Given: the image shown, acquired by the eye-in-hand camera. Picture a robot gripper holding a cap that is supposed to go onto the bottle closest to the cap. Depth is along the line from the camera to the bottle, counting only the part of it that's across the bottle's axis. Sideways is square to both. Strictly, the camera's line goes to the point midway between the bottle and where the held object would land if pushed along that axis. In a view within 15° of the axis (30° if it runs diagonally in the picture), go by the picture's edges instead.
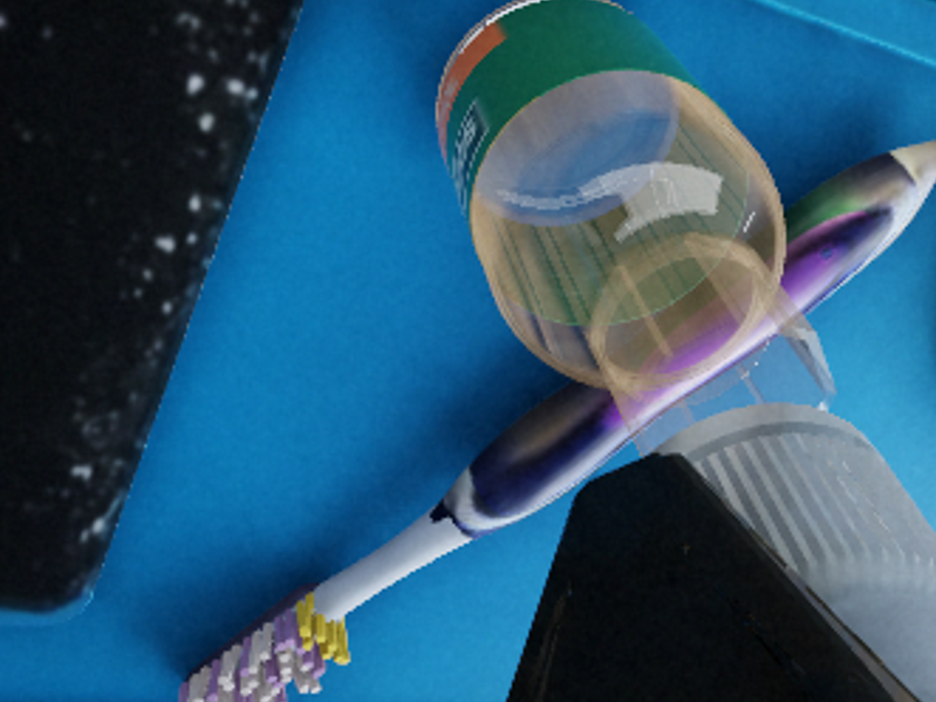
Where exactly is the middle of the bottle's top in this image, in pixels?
[735, 409]
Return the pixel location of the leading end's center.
[743, 536]
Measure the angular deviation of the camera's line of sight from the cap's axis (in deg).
45°
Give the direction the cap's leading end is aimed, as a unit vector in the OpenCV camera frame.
[-0.31, -0.41, 0.86]
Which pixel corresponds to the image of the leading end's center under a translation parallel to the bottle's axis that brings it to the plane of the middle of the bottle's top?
[675, 404]
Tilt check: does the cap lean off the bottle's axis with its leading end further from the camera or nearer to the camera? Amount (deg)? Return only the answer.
Further, 3°
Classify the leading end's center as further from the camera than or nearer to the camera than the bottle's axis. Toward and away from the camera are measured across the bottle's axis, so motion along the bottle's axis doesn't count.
Nearer
